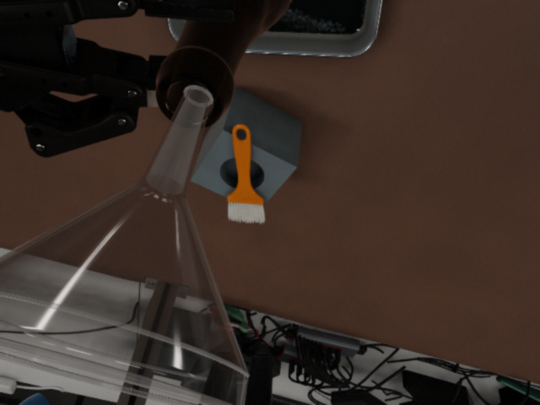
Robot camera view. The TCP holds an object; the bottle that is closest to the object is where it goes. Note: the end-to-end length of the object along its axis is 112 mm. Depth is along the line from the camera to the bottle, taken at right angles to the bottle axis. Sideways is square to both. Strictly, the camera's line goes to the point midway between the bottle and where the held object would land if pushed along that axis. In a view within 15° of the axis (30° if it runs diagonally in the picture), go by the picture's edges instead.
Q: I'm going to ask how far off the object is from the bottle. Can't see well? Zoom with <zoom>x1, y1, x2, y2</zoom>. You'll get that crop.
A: <zoom>130, 40, 280, 190</zoom>
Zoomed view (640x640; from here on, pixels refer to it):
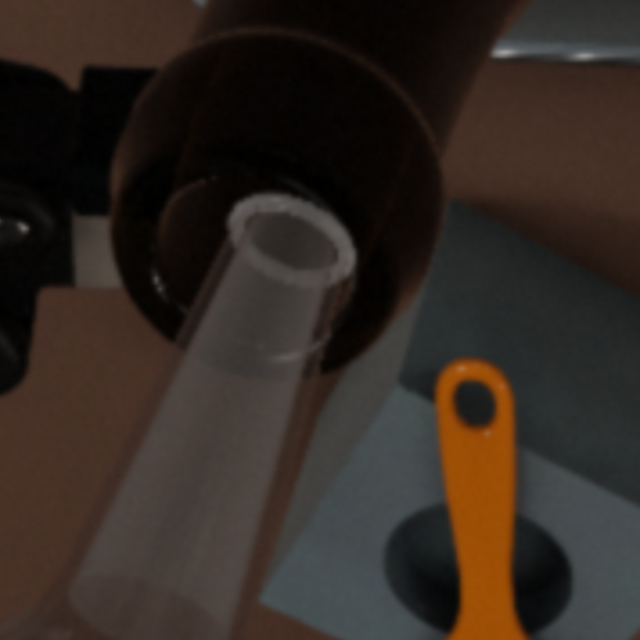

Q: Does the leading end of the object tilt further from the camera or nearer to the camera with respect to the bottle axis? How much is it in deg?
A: nearer, 17 degrees

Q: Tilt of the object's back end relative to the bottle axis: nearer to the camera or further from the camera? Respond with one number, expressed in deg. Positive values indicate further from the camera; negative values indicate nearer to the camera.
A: 17

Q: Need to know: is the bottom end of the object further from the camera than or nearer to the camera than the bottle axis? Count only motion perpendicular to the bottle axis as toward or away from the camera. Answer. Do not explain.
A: nearer

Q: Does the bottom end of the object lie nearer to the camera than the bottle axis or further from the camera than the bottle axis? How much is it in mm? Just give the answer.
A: nearer, 7.7 mm

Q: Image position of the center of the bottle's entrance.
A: (252, 268)

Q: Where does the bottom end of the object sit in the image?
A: (294, 234)

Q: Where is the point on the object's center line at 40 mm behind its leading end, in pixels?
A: (156, 591)

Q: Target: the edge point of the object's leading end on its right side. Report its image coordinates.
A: (355, 261)

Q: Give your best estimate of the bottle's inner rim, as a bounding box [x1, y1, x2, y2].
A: [151, 179, 353, 351]

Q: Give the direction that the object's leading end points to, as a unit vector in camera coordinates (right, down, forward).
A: [0.23, -0.87, 0.44]

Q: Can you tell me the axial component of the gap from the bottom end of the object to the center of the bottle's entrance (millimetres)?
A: 2.4 mm

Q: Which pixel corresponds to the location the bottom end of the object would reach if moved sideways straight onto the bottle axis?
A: (246, 283)

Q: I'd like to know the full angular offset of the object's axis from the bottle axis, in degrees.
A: 17 degrees
